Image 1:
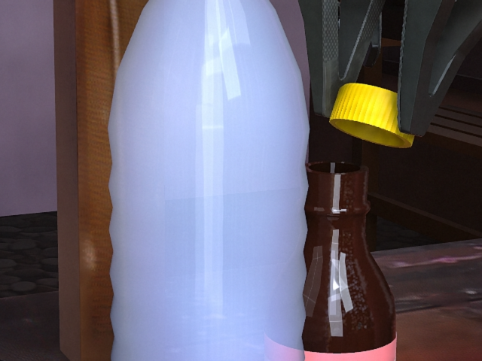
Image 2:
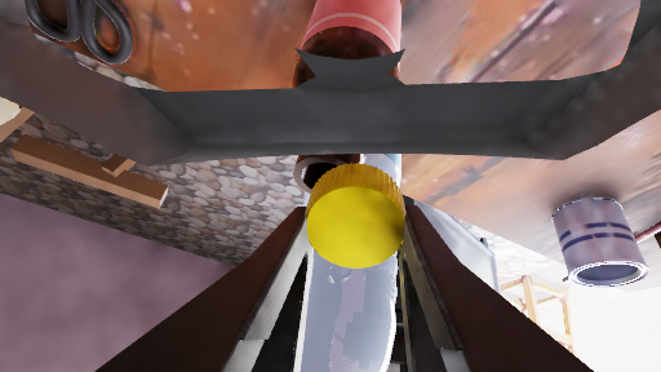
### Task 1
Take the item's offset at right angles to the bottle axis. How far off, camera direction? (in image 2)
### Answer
5.7 mm too close to the camera.

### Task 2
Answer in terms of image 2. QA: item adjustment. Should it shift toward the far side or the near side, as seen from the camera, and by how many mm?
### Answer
Far side, 5.7 mm

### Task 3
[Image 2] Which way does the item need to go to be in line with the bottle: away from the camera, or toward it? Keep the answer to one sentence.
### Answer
It needs to go away from the camera.

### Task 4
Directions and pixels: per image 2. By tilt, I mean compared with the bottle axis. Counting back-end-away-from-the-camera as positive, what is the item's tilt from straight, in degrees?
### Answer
-26 degrees

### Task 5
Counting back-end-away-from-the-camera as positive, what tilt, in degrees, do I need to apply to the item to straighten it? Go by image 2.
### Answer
26 degrees

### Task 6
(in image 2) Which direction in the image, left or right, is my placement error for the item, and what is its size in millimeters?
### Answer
Right, 11.5 mm
